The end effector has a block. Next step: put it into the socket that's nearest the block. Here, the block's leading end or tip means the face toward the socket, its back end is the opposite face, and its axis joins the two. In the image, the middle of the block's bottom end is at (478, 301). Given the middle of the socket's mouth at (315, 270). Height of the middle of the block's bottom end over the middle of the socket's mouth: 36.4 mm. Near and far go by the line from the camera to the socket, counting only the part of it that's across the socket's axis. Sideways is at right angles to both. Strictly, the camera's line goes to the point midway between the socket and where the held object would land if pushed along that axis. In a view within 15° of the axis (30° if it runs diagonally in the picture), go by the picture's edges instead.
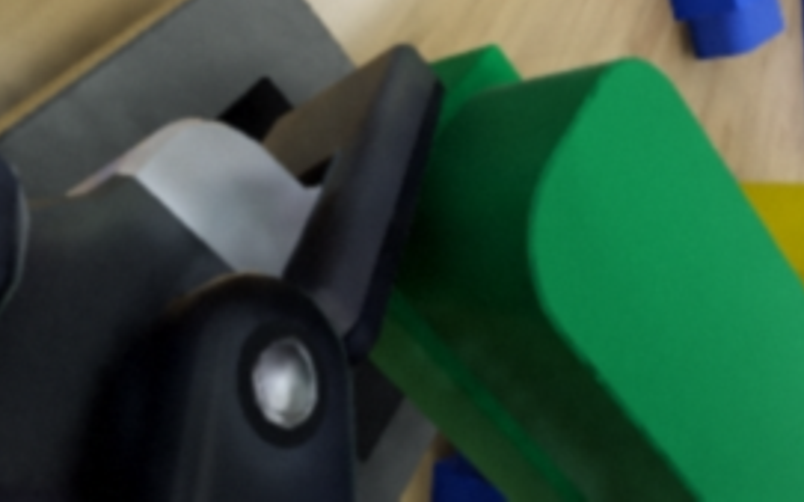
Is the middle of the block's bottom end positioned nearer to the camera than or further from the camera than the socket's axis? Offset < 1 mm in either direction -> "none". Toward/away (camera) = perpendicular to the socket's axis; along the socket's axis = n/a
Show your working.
Leading end at (478, 301), socket at (315, 270)
Gap along the axis ≈ 36.4 mm
Pushed straight in, it lands at (341, 272)
Its miss has a component of 25.7 px further from the camera
Scale that way ≈ 4.72 px/mm
Offset = 25.7 / 4.72 = 5.4 mm
Answer: further
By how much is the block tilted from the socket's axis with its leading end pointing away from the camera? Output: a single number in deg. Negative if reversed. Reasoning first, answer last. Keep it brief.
If it were straight, the block would be seen about 45° from end-on
It's seen about 40° from end-on
Its back end leans 45 - 40 = 5° nearer to the camera, so its leading end points further from the camera
Answer: 5
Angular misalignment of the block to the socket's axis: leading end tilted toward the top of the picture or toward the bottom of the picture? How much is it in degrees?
down, 1 degree
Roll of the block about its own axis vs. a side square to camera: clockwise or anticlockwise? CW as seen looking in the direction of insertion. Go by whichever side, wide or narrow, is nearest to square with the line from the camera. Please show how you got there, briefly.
Across its leading end, its midline runs from (416, 406) to (528, 216)
Square to the camera, that would run from (461, 427) to (493, 191)
So it's rolled about 31° clockwise
Answer: clockwise
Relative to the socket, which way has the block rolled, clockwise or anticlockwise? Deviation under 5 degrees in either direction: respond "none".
none
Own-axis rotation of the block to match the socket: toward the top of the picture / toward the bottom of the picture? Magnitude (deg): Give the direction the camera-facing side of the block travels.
0 degrees
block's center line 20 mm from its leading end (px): (585, 318)
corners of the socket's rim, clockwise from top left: (104, 219), (265, 73), (458, 305), (364, 465)
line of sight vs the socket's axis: 31 degrees
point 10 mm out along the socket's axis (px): (345, 277)
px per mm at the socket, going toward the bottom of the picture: 6.1
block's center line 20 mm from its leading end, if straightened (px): (592, 325)
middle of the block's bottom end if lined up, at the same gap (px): (450, 299)
